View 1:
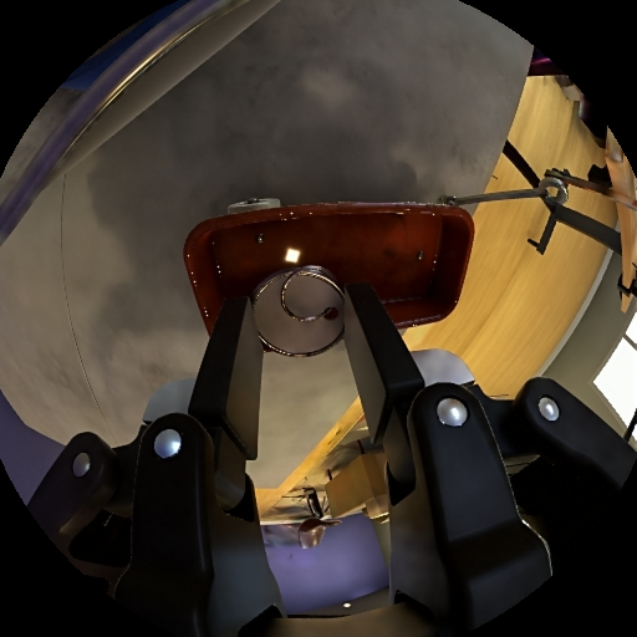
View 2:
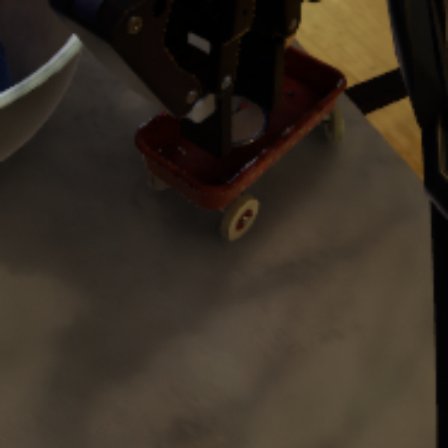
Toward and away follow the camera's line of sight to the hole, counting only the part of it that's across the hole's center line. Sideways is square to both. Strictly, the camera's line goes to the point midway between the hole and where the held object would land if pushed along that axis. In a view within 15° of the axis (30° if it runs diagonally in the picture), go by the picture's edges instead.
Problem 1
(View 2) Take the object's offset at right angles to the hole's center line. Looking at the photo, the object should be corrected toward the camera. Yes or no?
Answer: No

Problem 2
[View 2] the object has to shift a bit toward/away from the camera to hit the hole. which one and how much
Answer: away, 17.2 mm

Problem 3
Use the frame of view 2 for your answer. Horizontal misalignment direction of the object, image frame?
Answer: left

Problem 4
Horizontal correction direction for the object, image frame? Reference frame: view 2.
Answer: right

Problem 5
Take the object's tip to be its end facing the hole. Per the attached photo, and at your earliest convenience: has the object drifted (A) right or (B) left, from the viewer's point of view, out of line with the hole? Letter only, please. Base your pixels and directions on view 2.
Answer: B

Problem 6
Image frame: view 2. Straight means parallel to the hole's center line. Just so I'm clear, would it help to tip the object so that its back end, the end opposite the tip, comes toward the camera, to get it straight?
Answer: No

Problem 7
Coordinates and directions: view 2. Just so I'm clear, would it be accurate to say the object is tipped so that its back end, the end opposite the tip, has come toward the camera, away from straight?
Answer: Yes

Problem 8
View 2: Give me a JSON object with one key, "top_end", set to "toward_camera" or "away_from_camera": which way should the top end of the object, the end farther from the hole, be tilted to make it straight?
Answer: {"top_end": "away_from_camera"}

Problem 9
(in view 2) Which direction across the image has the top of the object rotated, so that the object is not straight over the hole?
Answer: Left
